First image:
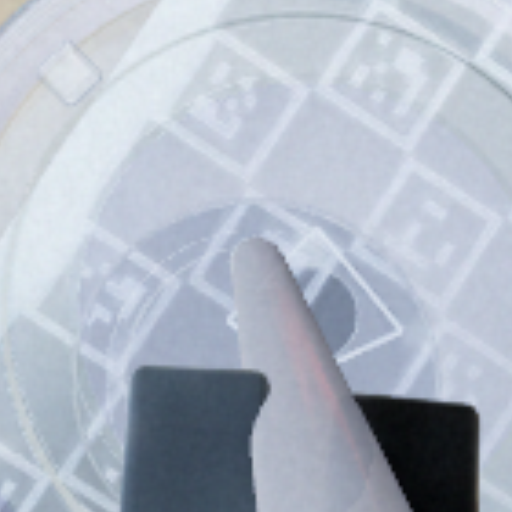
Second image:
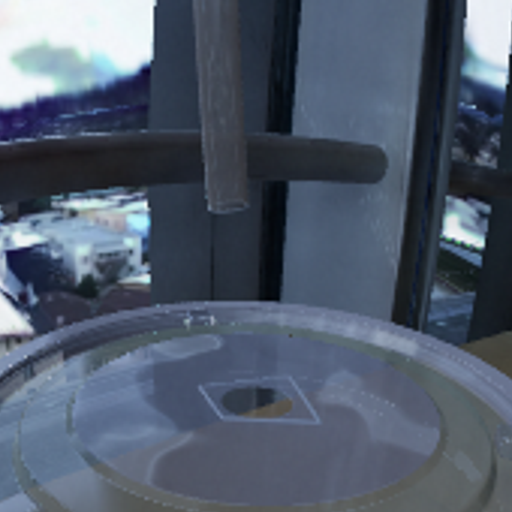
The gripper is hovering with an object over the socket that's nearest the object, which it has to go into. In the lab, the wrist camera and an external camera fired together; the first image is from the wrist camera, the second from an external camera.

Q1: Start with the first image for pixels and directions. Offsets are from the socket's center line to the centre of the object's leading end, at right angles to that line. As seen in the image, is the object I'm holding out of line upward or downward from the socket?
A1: upward
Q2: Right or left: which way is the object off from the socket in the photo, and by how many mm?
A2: Left, 8 mm
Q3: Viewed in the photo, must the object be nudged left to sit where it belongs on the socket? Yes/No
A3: No
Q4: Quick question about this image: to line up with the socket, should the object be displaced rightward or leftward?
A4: It should be displaced rightward.
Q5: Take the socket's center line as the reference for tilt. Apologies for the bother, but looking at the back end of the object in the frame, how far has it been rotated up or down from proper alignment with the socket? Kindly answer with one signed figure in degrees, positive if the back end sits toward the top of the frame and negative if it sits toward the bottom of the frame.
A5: -9.8°
